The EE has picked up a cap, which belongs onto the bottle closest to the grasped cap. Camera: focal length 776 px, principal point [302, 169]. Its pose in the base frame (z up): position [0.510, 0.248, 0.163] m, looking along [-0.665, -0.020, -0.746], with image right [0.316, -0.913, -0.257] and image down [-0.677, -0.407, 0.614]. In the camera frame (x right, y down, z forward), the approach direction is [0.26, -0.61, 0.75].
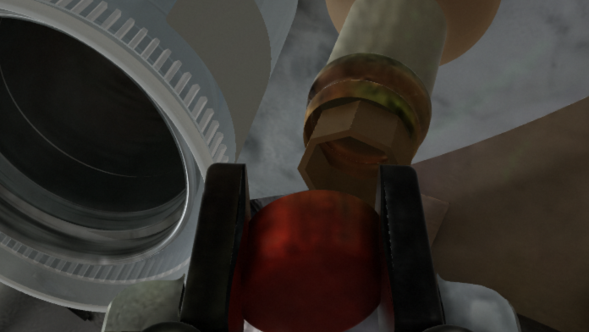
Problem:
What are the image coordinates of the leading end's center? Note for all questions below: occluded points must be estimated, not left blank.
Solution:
[312, 240]
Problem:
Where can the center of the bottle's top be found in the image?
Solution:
[351, 174]
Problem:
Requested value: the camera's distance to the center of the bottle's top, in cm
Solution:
14.9 cm
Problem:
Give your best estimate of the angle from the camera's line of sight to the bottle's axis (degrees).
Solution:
41°
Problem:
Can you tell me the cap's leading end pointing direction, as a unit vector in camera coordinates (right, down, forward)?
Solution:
[-0.01, -0.64, 0.77]
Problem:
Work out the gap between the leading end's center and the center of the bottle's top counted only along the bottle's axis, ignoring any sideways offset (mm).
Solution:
15.8 mm
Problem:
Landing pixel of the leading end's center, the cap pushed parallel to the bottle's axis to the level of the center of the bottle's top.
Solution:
[332, 184]
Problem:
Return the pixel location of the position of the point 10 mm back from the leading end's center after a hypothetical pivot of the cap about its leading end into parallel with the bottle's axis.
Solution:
[297, 280]
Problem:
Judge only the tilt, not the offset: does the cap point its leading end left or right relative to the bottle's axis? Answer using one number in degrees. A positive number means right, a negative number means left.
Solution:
-15
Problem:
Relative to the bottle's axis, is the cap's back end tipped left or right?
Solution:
Right
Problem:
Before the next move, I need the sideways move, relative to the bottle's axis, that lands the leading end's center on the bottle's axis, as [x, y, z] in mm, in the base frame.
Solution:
[4.2, -2.4, 0.0]
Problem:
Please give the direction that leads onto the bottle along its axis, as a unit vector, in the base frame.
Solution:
[0.00, 0.00, -1.00]
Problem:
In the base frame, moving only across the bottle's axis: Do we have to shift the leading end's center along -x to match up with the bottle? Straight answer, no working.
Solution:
No
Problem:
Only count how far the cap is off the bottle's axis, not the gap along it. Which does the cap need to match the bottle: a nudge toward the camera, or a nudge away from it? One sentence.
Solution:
It needs a nudge toward the camera.
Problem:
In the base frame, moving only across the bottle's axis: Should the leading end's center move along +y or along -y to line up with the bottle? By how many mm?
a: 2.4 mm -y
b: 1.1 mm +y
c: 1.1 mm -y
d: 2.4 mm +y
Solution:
a
